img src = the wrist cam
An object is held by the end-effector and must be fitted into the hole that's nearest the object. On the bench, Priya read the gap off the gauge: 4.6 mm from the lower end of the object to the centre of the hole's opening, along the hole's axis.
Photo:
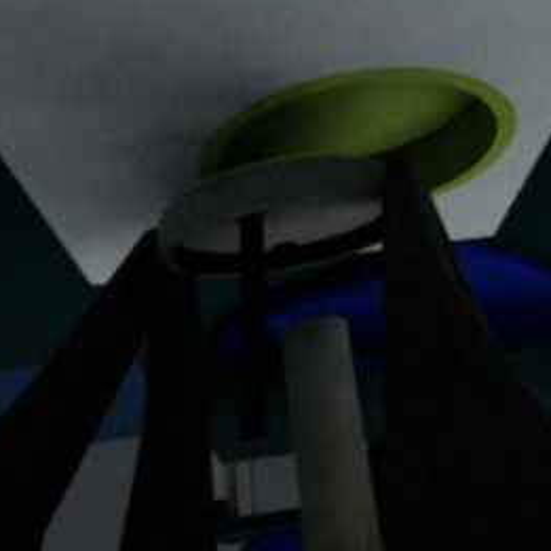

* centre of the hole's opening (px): (358, 156)
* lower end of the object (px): (282, 196)
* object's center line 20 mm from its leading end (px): (300, 301)
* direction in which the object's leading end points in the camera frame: [-0.18, -0.88, 0.43]
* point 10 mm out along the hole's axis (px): (367, 204)
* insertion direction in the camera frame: [-0.13, -0.83, 0.54]
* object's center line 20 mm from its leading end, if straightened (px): (294, 299)
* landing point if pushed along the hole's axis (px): (279, 174)

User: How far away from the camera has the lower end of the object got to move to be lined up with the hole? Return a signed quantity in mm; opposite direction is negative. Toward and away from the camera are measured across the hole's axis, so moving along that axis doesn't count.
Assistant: -2.5

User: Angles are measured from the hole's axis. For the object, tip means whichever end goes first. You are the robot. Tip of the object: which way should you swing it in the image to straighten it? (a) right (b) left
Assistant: a

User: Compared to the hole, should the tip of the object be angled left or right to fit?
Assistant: Right.

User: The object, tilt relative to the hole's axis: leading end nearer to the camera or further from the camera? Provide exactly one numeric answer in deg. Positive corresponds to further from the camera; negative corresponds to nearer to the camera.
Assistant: -7

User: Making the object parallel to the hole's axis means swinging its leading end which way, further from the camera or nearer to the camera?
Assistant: further
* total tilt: 7°
